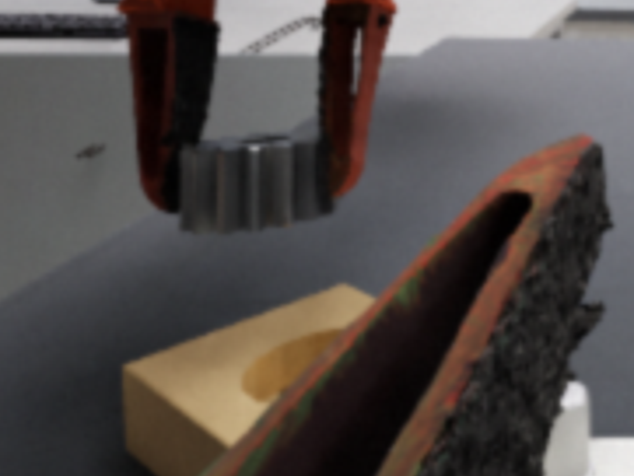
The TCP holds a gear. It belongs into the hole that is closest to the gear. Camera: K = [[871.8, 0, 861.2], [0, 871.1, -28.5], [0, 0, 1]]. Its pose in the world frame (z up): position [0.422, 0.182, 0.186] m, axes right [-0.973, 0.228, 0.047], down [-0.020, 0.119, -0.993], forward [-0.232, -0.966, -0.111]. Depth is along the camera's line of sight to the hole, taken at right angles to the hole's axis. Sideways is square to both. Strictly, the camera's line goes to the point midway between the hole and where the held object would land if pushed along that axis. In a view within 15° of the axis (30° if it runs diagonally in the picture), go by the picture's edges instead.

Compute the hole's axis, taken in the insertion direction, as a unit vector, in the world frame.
[0.00, 0.00, -1.00]

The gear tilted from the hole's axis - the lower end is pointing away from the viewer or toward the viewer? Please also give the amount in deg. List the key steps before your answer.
If it were straight, the gear would be seen about 70° from end-on
It's seen about 79° from end-on
Its rear end leans 79 - 70 = 9° away from the viewer, so its lower end points toward the viewer
=> toward, 9 degrees

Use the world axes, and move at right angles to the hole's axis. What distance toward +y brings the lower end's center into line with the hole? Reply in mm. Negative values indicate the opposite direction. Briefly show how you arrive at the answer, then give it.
Move to the right ≈ 15.9 mm, along [-0.94, -0.35, 0.00]
Move away from the viewer ≈ -31.9 mm, along [0.35, -0.94, 0.00]
y: 15.9 × -0.35 + -31.9 × -0.94 = 24.4 mm
=> 24.4

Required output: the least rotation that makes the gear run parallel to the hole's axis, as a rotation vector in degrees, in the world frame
[-9, -2, 0]

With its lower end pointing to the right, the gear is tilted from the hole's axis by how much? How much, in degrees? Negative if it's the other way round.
-2

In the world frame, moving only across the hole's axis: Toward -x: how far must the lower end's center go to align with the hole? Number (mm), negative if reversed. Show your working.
Move to the right ≈ 15.9 mm, along [-0.94, -0.35, 0.00]
Move away from the viewer ≈ -31.9 mm, along [0.35, -0.94, 0.00]
x: 15.9 × -0.94 + -31.9 × 0.35 = -26.1 mm
=> 26.1

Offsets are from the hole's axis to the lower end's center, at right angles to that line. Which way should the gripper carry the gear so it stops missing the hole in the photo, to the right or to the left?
It should carry it to the right.

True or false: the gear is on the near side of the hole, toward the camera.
False

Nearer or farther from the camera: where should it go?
nearer
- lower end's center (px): (261, 218)
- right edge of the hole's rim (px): (403, 344)
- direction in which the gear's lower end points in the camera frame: [0.02, 1.00, -0.03]
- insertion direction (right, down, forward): [-0.05, 0.99, 0.11]
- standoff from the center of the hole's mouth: 38.0 mm
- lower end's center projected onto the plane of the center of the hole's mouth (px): (265, 328)
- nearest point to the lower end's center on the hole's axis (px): (323, 245)
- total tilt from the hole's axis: 9 degrees
